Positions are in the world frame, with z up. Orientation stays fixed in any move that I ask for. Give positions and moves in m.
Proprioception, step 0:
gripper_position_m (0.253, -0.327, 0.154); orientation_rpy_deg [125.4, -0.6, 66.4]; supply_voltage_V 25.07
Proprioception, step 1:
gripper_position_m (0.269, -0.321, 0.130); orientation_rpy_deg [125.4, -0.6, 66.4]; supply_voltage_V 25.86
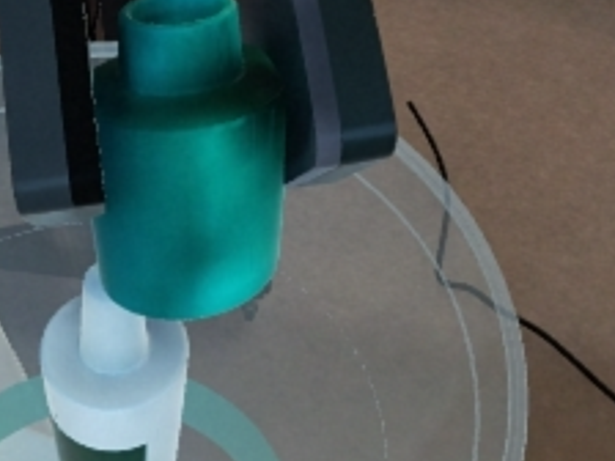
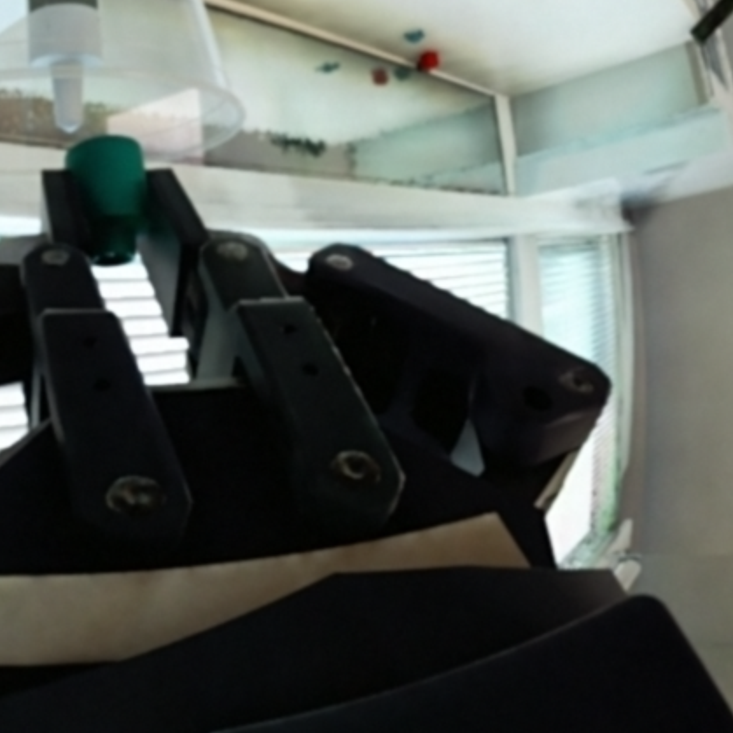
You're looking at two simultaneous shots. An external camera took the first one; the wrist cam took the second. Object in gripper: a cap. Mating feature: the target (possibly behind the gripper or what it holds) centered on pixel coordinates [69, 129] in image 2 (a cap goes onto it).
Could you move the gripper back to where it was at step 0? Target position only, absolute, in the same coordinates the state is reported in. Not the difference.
(0.253, -0.327, 0.154)
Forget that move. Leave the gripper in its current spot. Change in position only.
(0.000, 0.000, 0.000)
